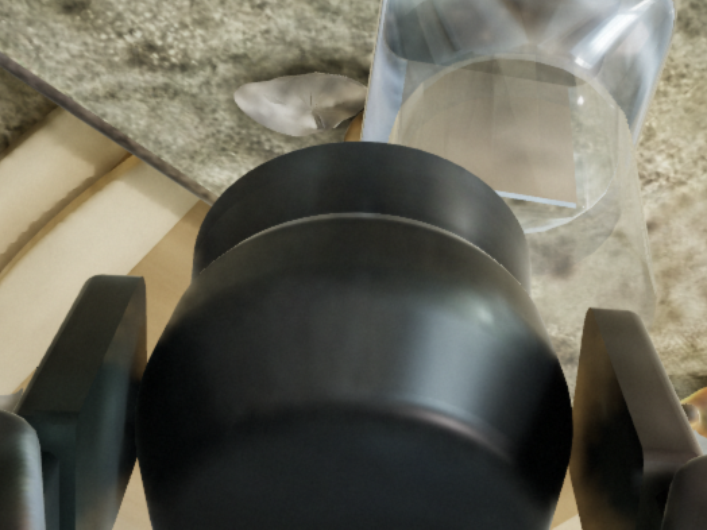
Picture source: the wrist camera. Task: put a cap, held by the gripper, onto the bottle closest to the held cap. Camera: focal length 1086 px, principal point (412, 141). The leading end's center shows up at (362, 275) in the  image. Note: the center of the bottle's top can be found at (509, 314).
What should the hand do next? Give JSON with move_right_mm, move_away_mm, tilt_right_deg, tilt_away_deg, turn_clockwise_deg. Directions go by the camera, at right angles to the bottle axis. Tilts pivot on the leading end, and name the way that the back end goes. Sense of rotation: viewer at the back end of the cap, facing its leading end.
{"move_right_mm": 21.8, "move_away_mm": 11.1, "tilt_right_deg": -4, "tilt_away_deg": 0, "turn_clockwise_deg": 0}
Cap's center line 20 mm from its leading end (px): (357, 383)
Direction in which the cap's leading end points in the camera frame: [0.00, -0.59, 0.81]

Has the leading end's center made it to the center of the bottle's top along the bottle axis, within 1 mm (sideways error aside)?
No
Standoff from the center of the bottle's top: 6 mm
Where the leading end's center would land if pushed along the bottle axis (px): (367, 248)
